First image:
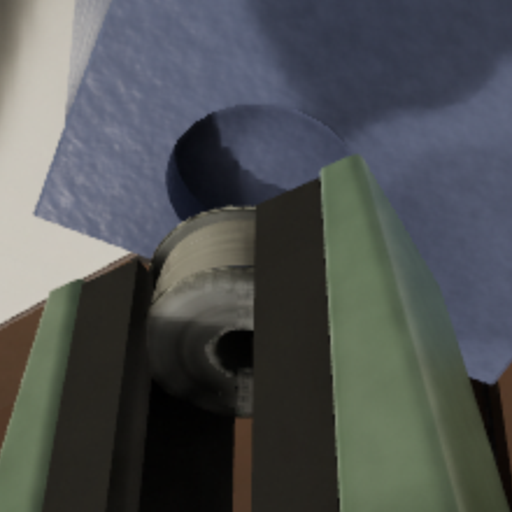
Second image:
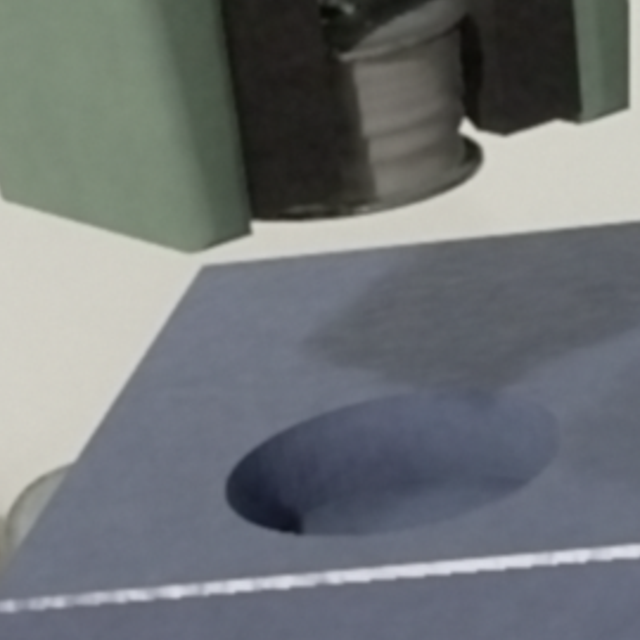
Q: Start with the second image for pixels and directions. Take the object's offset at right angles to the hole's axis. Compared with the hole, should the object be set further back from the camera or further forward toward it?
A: Further forward
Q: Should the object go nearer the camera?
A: Yes
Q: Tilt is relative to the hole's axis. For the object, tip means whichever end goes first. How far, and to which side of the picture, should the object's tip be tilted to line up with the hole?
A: 4° to the right
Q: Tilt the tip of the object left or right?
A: Right
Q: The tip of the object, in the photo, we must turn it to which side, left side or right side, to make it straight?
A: right
